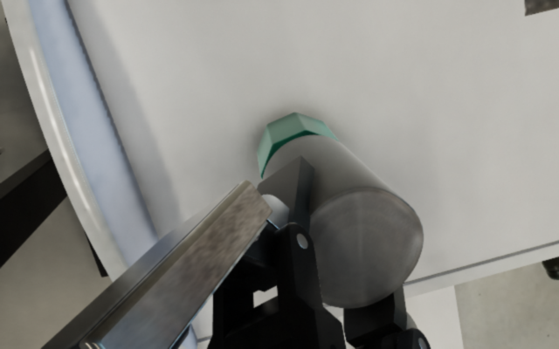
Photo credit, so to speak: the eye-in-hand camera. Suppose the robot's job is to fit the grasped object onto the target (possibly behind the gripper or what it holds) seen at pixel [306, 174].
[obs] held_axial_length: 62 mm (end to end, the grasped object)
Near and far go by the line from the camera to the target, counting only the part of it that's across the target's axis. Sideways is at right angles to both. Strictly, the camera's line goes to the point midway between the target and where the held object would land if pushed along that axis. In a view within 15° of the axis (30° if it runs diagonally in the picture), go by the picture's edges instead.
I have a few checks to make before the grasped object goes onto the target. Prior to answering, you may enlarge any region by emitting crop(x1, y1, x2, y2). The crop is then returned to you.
crop(220, 110, 400, 290)
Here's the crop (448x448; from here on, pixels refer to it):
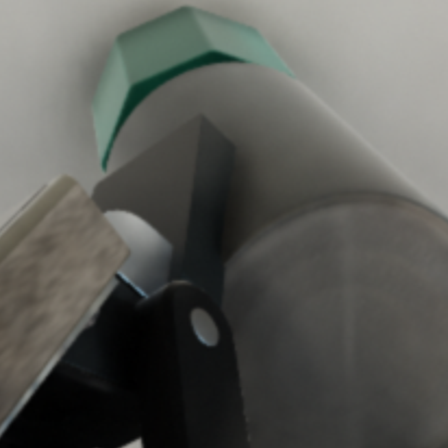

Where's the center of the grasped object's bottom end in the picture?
(224, 178)

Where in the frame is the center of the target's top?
(215, 161)

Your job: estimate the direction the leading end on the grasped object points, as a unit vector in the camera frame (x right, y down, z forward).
[-0.19, -0.35, 0.92]

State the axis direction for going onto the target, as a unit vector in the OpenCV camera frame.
[-0.09, -0.32, 0.94]

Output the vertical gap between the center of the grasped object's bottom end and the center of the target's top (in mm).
2.8

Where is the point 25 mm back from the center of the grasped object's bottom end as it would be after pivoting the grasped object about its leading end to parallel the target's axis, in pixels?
(247, 232)

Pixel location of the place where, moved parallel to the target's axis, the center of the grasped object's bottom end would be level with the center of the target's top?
(221, 173)

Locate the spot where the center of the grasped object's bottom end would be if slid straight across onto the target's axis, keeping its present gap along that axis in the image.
(217, 166)

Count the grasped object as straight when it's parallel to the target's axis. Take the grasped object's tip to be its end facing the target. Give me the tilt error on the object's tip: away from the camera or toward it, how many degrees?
Toward the camera, 4°

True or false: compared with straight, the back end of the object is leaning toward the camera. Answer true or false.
false

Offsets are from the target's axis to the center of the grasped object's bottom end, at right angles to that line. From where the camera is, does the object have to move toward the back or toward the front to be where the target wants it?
front

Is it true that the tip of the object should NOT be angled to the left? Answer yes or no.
yes

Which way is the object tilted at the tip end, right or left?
Left
